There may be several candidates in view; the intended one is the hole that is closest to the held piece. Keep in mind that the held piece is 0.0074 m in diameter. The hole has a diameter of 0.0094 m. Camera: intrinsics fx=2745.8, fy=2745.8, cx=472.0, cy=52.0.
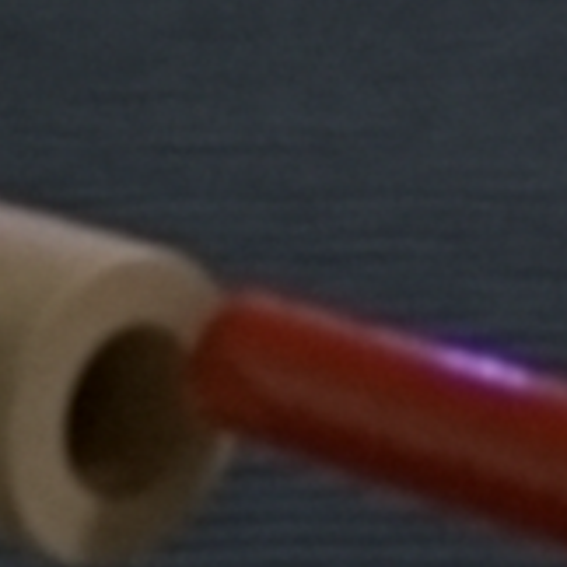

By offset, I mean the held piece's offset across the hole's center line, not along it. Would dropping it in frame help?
Yes

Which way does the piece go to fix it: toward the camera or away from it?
Toward the camera, 3.5 mm.
